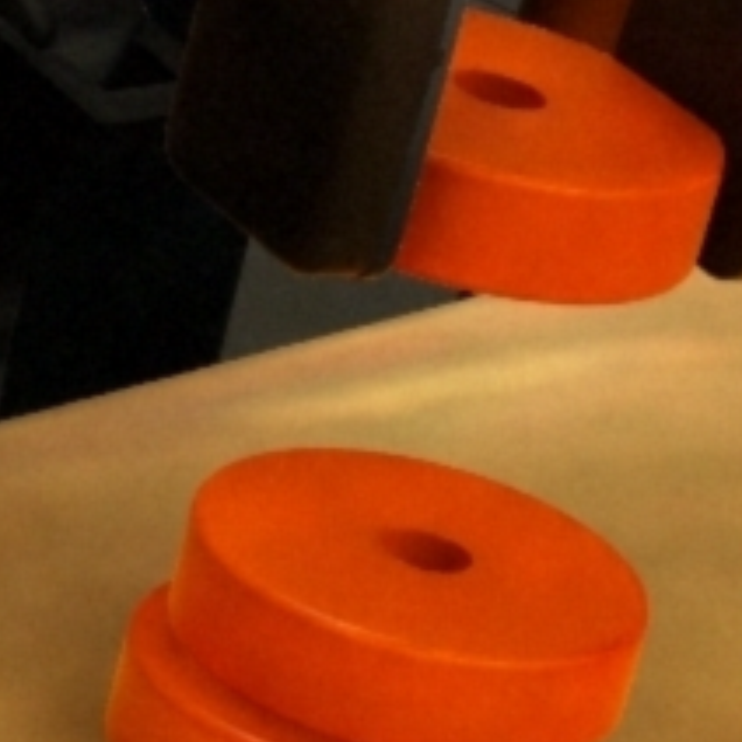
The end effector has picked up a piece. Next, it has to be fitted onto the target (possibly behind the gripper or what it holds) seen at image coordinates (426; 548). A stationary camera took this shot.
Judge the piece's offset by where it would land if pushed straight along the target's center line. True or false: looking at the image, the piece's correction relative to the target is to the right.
True

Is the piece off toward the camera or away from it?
away
